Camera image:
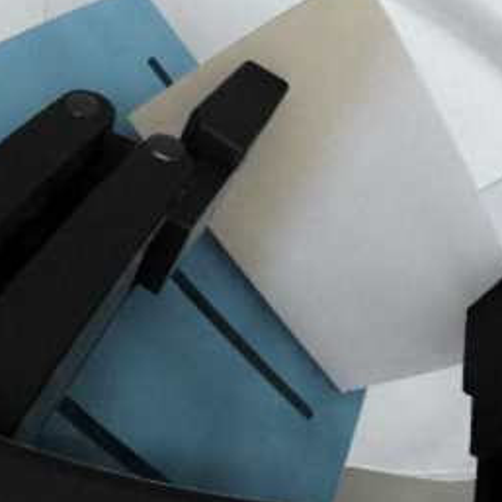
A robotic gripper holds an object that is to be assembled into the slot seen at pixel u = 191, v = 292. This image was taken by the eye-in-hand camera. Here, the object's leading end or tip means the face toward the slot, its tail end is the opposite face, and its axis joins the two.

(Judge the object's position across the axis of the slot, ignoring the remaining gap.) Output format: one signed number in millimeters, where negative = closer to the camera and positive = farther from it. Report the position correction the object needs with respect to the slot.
-11.9
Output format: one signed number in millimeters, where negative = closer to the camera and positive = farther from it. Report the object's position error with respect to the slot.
11.9
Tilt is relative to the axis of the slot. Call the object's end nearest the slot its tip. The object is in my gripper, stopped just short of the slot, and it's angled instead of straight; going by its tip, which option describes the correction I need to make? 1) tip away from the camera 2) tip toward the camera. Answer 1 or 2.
1
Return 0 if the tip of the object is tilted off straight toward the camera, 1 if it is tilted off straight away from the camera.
0
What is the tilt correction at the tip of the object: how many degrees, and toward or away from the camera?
6° away from the camera
